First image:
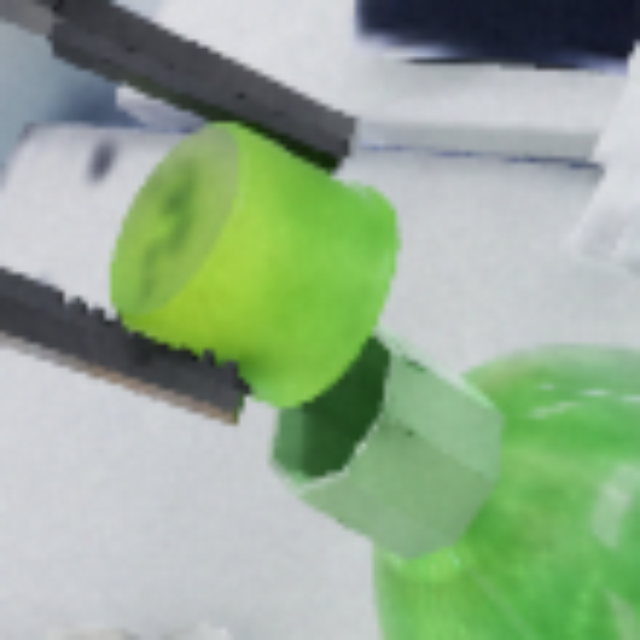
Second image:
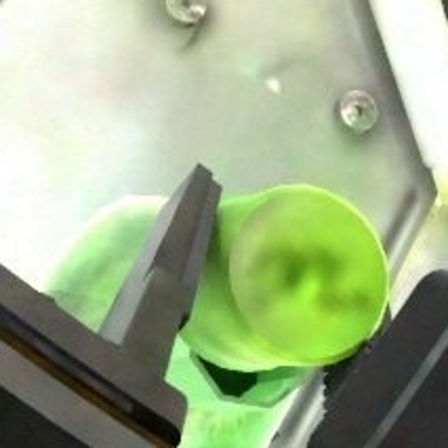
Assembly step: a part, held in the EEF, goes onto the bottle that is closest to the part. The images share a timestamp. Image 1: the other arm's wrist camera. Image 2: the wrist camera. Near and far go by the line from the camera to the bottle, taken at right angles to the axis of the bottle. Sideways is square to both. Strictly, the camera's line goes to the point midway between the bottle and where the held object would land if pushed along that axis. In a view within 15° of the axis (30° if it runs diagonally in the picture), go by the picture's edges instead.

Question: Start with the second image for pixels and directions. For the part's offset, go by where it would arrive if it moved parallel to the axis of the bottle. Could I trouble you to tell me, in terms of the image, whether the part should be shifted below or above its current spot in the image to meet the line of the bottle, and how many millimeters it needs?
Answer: Below, 13 mm

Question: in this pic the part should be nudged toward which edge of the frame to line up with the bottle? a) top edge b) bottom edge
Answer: b

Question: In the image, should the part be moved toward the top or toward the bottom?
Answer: Bottom

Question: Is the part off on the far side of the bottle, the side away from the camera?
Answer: No

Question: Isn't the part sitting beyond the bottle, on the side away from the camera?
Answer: No

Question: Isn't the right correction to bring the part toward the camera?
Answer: No
